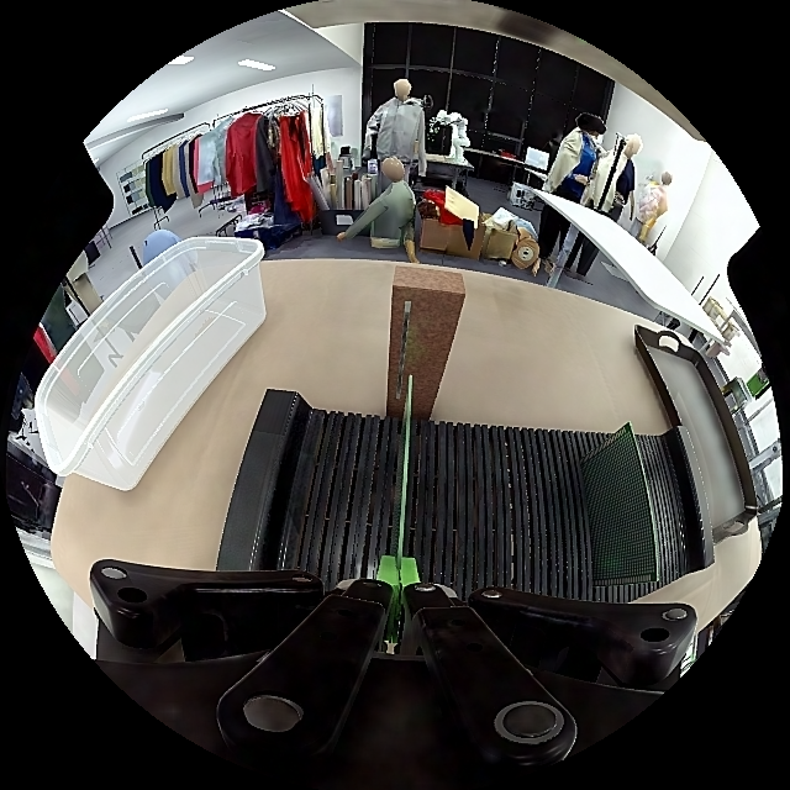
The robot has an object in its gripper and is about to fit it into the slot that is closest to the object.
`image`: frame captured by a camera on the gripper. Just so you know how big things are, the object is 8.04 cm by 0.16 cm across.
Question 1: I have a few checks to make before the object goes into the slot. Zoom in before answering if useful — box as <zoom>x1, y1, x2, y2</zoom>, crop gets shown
<zoom>200, 220, 590, 610</zoom>
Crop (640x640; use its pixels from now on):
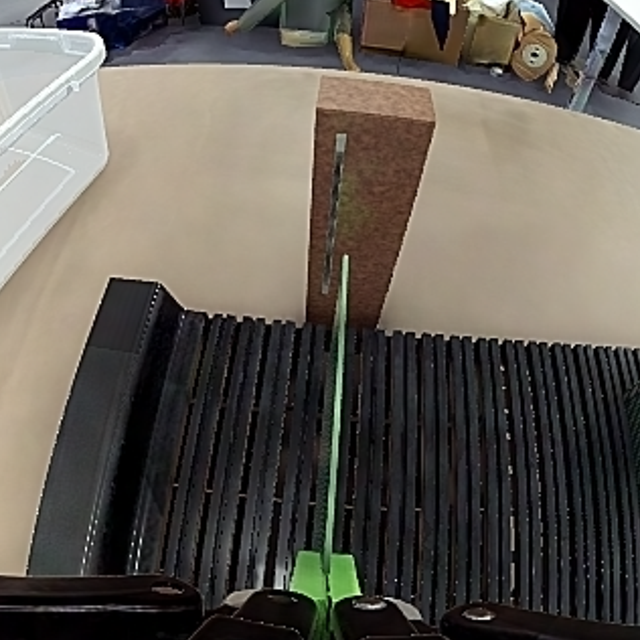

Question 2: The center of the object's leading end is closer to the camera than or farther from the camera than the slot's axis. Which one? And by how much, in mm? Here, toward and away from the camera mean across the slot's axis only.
22.2 mm farther

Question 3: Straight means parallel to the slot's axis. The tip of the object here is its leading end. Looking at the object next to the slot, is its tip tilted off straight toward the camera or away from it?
Its tip is tilted off away from the camera.

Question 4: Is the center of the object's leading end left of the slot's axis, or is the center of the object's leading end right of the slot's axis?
right

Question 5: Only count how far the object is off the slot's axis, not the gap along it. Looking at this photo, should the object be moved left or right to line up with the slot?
It should be moved left.

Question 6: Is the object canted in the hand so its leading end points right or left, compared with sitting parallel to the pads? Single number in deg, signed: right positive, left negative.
-0.6
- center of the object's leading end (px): [335, 327]
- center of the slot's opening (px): [331, 229]
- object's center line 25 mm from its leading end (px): [331, 379]
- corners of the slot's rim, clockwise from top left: [336, 151], [343, 151], [328, 285], [323, 285]
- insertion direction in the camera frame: [0.08, -0.82, 0.56]
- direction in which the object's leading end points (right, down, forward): [0.07, -0.72, 0.69]
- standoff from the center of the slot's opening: 33.2 mm
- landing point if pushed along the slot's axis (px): [340, 262]
